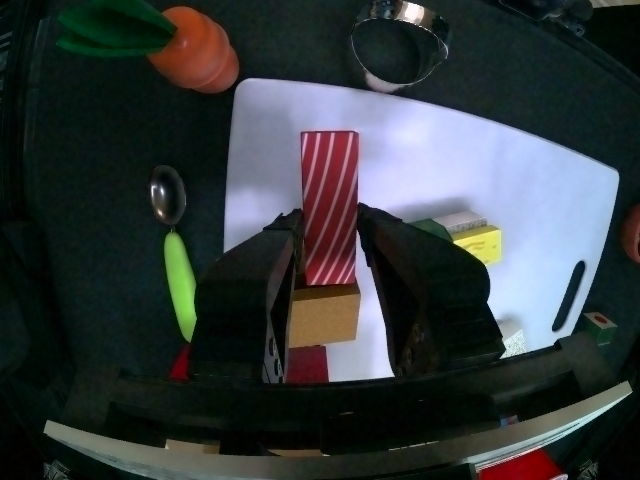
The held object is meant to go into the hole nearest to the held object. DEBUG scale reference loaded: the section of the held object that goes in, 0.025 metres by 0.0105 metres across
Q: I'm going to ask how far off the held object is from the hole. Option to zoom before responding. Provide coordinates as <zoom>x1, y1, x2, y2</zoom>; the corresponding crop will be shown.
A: <zoom>200, 120, 460, 380</zoom>
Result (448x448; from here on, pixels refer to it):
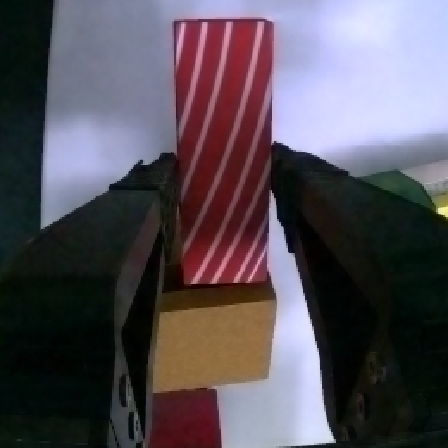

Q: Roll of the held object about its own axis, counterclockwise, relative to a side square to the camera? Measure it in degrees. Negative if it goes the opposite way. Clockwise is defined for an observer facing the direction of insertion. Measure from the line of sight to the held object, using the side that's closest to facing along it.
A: 8

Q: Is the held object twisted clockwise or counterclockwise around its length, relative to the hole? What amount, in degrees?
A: 1° clockwise

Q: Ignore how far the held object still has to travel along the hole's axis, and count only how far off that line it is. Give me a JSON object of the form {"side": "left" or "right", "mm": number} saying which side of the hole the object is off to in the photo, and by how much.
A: {"side": "right", "mm": 7}

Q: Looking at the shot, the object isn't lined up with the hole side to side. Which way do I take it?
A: Left

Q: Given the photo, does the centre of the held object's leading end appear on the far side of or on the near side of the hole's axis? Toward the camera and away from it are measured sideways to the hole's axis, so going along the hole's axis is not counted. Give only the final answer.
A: near side

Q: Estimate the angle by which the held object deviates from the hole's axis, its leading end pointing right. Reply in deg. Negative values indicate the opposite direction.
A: 0

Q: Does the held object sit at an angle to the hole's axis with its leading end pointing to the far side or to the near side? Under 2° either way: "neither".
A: near side

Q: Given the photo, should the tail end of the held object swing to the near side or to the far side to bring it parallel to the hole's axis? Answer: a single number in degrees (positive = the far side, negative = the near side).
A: -14

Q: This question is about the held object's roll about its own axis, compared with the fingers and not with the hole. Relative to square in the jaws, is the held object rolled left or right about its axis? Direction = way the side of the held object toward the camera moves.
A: right
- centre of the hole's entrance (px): (200, 274)
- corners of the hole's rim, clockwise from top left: (157, 266), (237, 257), (244, 283), (160, 293)
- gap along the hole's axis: 5 mm
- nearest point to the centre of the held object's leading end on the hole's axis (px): (199, 264)
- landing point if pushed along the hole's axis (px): (223, 286)
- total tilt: 14°
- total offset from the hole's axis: 9 mm
